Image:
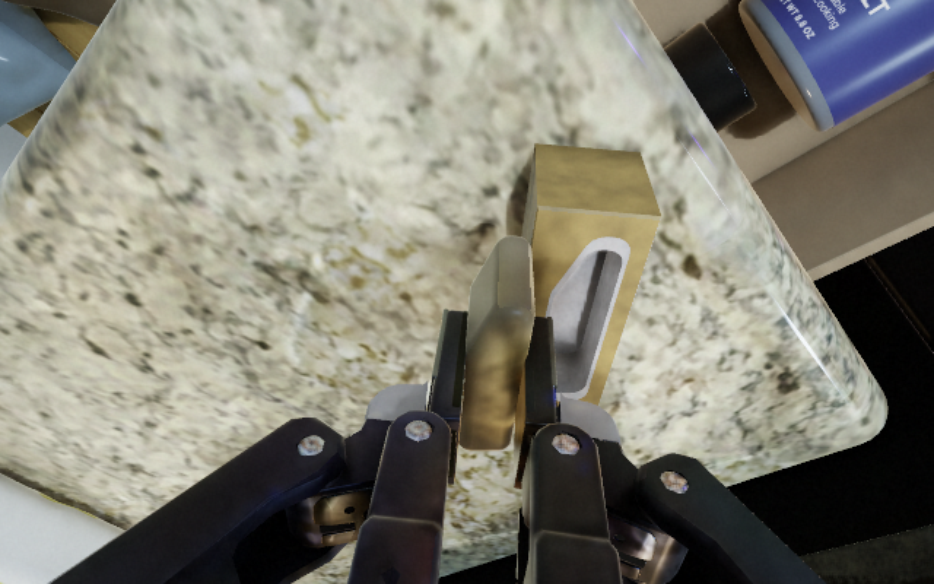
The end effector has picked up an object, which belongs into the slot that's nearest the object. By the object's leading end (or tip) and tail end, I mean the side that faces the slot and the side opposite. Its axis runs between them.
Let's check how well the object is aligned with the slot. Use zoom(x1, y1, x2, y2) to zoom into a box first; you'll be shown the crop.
zoom(240, 110, 700, 570)
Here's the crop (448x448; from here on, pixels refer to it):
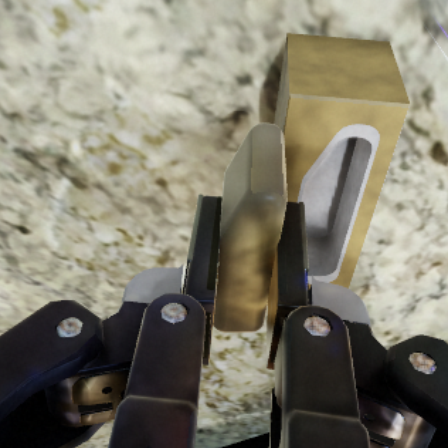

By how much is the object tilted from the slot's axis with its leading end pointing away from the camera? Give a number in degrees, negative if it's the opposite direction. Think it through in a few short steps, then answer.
If it were straight, the object would be seen about 43° from end-on
It's seen about 44° from end-on
Its tail end leans 44 - 43 = 1° away from the camera, so its leading end points towards the camera
Final answer: -1

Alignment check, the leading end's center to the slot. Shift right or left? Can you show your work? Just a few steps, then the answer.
Leading end at [246, 198], slot at [324, 214]
Gap along the axis ≈ 1.9 mm
Pushed straight in, it lands at [246, 193]
Its miss has a component of 77.2 px left
Scale that way ≈ 3.57 px/mm
Offset = 77.2 / 3.57 = 21.6 mm
Final answer: Right

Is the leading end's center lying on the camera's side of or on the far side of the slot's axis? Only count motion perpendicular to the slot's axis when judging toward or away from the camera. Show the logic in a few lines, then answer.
Leading end at [246, 198], slot at [324, 214]
Gap along the axis ≈ 1.9 mm
Pushed straight in, it lands at [246, 193]
Its miss has a component of 22.8 px towards the camera
Scale that way ≈ 2.57 px/mm
Offset = 22.8 / 2.57 = 8.9 mm
Final answer: Camera's side

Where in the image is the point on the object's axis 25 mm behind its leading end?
[242, 269]

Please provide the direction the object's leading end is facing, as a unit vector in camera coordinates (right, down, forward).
[0.07, -0.66, 0.74]

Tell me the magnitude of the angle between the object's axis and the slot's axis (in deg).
1°
